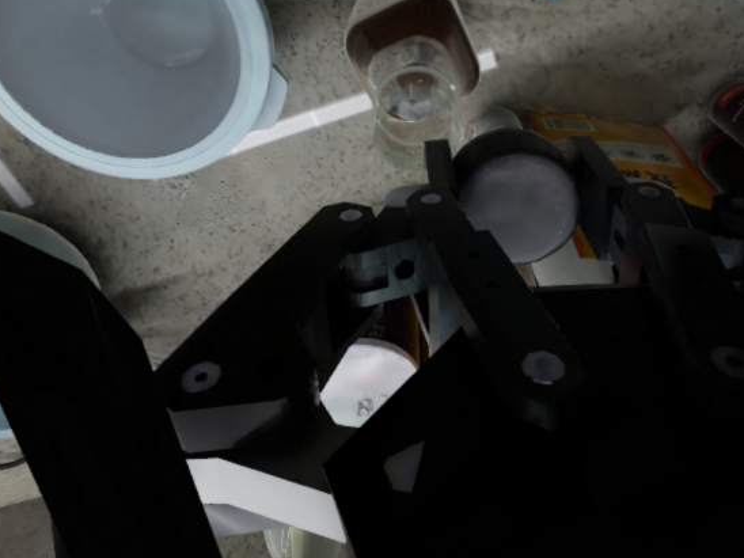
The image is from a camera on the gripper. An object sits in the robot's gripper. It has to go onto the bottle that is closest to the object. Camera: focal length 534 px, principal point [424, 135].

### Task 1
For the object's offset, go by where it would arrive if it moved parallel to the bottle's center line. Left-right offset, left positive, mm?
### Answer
-28.4 mm
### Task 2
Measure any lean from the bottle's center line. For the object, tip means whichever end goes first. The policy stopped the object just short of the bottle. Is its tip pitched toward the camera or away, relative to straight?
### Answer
Its tip is pitched away from the camera.
